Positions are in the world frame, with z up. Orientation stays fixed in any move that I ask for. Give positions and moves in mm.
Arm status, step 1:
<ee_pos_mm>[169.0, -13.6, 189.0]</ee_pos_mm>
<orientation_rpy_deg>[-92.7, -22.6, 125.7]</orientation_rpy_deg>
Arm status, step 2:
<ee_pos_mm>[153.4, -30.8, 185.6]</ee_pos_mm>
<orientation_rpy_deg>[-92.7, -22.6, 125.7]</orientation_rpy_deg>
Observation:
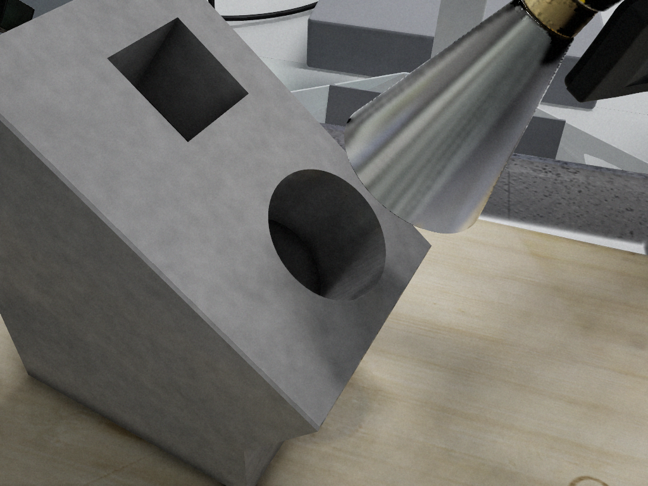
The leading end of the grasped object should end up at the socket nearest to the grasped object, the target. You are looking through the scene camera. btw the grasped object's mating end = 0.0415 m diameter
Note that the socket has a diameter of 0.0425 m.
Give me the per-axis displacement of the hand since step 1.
[-15.6, -17.2, -3.4]

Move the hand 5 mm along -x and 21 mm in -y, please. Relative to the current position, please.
[-5.0, -21.0, 0.0]
